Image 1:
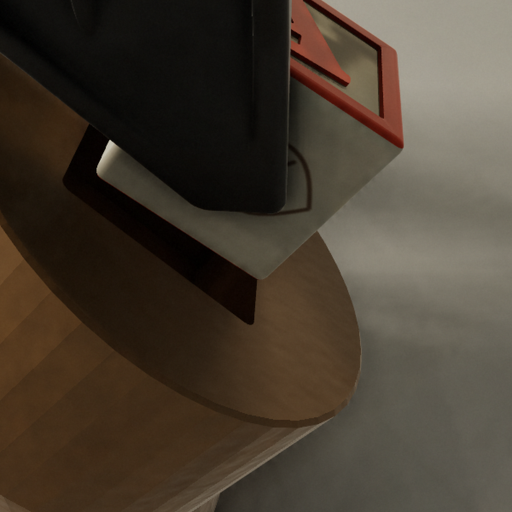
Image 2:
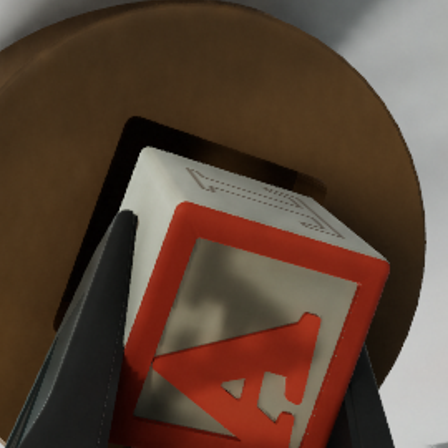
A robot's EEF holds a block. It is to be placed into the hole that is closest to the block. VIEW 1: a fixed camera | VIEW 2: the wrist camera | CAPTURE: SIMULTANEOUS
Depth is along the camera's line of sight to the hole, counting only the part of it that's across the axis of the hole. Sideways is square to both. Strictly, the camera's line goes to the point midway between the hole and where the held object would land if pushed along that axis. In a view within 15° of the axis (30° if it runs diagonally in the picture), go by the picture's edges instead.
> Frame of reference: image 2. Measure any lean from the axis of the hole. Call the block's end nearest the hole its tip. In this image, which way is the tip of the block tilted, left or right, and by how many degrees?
Left, 3 degrees
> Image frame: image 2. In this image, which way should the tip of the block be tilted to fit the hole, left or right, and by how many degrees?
Right, 3 degrees
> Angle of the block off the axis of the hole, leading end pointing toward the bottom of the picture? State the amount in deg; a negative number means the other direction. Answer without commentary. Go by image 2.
-6
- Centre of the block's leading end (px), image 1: [192, 177]
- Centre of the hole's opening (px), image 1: [173, 197]
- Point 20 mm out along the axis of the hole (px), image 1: [257, 113]
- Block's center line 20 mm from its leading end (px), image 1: [270, 89]
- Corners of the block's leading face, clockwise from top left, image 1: [132, 83], [276, 178], [262, 287], [91, 176]
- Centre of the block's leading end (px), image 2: [198, 261]
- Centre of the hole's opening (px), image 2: [195, 254]
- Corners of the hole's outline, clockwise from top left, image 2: [128, 113], [330, 181], [259, 389], [49, 333]
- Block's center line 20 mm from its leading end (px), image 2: [230, 313]
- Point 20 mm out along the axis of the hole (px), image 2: [217, 288]
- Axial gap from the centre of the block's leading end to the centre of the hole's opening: 4.8 mm
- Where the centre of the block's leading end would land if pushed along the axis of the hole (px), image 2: [194, 254]
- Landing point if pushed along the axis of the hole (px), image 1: [173, 196]
